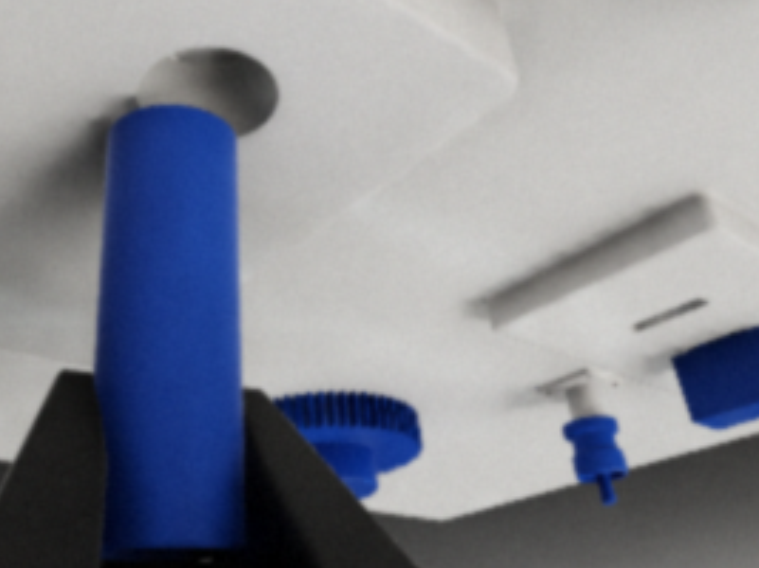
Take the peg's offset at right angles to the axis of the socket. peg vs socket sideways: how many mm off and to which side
4.4 mm, left

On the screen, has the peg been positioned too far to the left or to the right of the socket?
It has been positioned too far to the left.

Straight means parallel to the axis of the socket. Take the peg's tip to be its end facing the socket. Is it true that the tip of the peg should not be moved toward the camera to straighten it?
Yes

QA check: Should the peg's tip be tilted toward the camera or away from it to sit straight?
The tip should be tilted 5° away from the camera.

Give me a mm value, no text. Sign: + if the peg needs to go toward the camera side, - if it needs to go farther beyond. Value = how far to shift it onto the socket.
5.5
